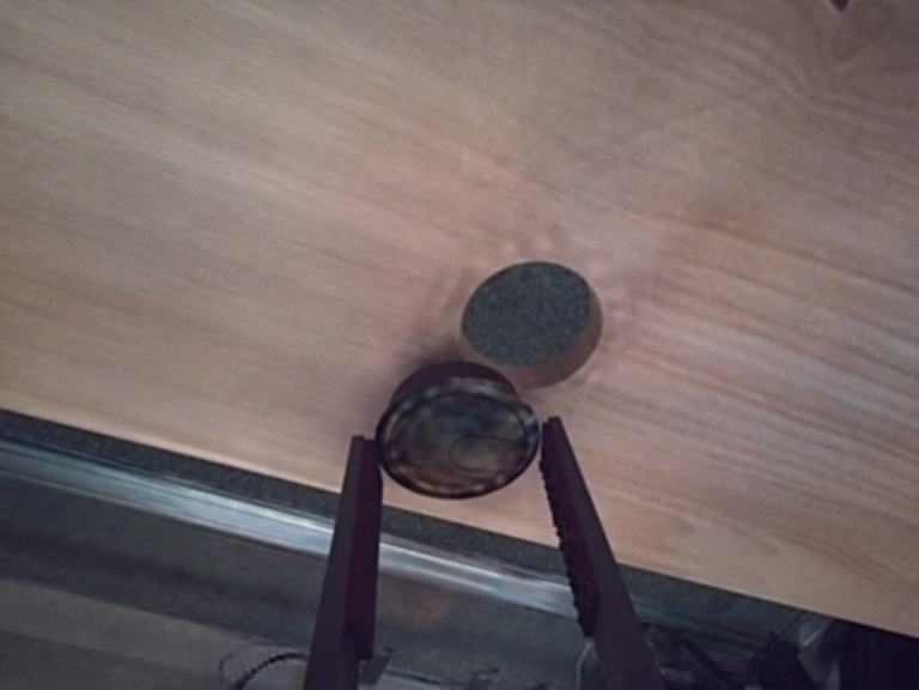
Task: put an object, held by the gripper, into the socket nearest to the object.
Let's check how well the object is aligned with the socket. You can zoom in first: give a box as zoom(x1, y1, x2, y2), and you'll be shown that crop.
zoom(250, 120, 700, 570)
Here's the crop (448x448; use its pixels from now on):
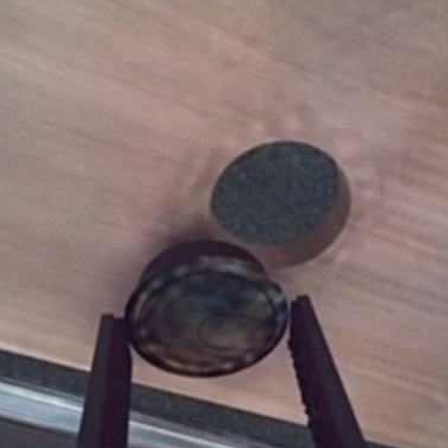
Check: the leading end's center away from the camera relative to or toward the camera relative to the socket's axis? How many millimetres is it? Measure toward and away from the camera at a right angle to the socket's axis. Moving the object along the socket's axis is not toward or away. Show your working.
Leading end at (203, 293), socket at (280, 209)
Gap along the axis ≈ 10.1 mm
Pushed straight in, it lands at (202, 275)
Its miss has a component of 51.3 px away from the camera
Scale that way ≈ 2.66 px/mm
Offset = 51.3 / 2.66 = 19.3 mm
=> Away, 19.3 mm
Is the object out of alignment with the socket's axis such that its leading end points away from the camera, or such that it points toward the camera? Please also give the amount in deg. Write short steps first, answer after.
If it were straight, the object would be seen about 35° from end-on
It's seen about 41° from end-on
Its tail end leans 41 - 35 = 6° away from the camera, so its leading end points toward the camera
=> Toward, 6°
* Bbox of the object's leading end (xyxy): [136, 239, 269, 340]
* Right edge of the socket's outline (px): (351, 195)
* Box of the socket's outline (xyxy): [210, 142, 351, 268]
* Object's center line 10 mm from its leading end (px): (205, 315)
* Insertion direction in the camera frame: [-0.04, -0.47, 0.88]
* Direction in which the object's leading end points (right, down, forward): [-0.06, -0.56, 0.82]
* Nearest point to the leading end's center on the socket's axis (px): (285, 224)
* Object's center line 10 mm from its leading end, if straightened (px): (204, 312)
